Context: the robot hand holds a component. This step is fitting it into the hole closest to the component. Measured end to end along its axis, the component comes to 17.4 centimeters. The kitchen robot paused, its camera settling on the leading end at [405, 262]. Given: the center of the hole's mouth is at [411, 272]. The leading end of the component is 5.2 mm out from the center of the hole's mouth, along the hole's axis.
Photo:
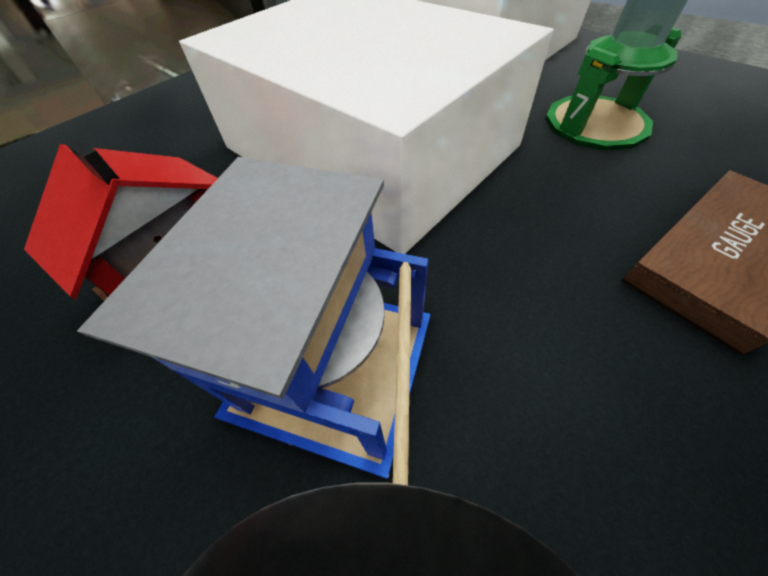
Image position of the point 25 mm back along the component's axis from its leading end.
[404, 294]

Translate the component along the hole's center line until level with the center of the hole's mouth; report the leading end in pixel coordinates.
[407, 257]

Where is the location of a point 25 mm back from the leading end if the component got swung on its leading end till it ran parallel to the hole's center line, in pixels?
[396, 290]

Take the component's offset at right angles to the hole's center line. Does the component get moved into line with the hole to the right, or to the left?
right

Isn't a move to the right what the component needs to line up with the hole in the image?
Yes

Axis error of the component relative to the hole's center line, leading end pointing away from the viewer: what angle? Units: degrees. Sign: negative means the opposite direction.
-5

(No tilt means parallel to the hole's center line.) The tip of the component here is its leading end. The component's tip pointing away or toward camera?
toward

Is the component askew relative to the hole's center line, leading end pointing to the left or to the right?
left

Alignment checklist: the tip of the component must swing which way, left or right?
right

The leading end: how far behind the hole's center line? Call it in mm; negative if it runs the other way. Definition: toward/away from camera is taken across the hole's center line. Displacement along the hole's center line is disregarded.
-16.7

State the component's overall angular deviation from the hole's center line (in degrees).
16
